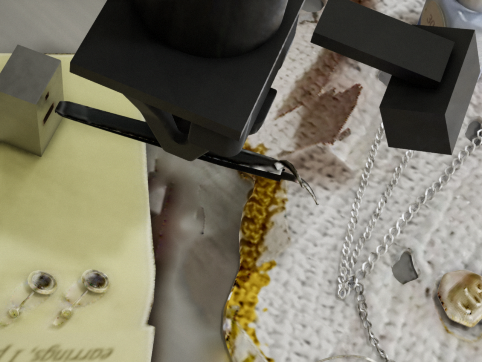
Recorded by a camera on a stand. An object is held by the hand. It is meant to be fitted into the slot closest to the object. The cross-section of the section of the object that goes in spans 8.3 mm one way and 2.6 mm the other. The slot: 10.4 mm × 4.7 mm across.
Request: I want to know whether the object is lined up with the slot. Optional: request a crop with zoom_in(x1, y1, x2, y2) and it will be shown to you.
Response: zoom_in(30, 50, 130, 150)
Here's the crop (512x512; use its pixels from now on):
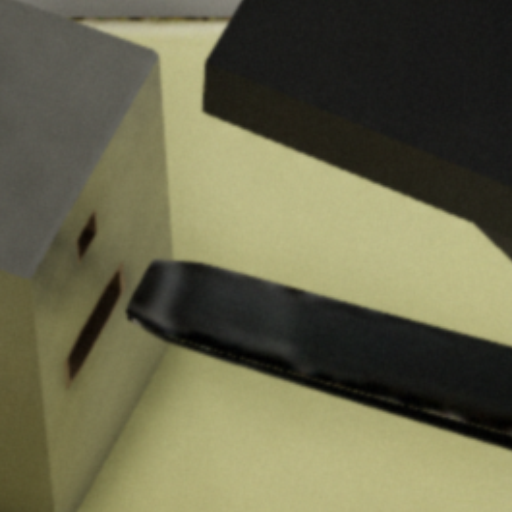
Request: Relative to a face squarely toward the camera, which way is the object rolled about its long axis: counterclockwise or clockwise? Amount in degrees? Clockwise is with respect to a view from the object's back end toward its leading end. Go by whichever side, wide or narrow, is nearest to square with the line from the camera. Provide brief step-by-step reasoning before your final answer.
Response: Across its leading end, its midline runs from x=124, y=319 to x=156, y=260
Square to the camera, that would run from x=129, y=326 to x=151, y=252
So it's rolled about 31° clockwise
So: Clockwise, 31 deg
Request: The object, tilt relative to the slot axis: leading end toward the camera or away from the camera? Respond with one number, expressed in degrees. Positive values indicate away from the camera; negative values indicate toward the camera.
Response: +6
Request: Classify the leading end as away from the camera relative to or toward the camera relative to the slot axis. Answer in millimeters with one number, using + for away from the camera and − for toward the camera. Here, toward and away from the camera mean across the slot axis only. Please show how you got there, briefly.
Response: Leading end at x=140, y=289, slot at x=94, y=325
Gap along the axis ≈ 3.1 mm
Pushed straight in, it lands at x=108, y=277
Its miss has a component of 3.9 px toward the camera
Scale that way ≈ 3.16 px/mm
Offset = 3.9 / 3.16 = 1.2 mm
So: -1.2
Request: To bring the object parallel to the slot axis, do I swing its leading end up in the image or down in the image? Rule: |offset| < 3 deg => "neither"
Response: Up
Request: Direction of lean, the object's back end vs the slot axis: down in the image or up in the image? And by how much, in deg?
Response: Up, 4 deg
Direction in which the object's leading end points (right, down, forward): [-0.94, -0.28, 0.21]
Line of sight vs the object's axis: 69 deg
